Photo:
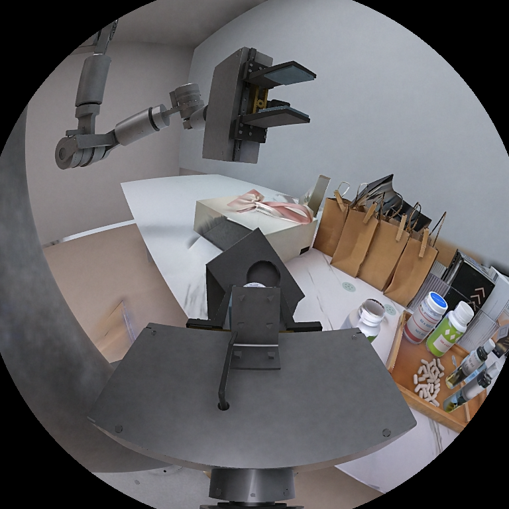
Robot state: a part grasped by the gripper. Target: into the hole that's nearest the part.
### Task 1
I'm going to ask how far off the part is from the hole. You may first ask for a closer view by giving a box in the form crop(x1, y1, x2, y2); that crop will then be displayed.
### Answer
crop(180, 220, 310, 350)
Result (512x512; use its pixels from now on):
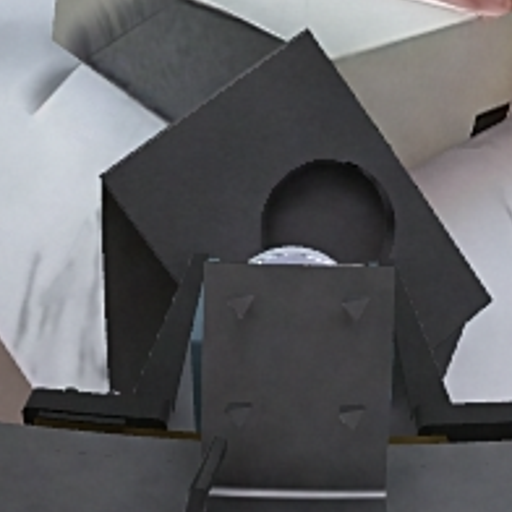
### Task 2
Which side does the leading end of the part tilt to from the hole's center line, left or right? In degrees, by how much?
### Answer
11° right
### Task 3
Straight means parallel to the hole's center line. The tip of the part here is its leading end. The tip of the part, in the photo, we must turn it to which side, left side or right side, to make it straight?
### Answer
left
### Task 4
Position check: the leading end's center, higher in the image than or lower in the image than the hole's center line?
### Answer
lower
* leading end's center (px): (291, 313)
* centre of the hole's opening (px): (329, 228)
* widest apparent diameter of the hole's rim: 140 px
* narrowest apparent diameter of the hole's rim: 134 px
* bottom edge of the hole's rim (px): (329, 297)
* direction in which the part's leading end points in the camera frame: [-0.01, 0.00, 1.00]
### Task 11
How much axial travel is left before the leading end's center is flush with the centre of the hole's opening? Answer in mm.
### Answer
Unclear from this far: about 0 to 21 mm. A closer look would help.
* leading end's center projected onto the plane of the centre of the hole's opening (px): (286, 308)
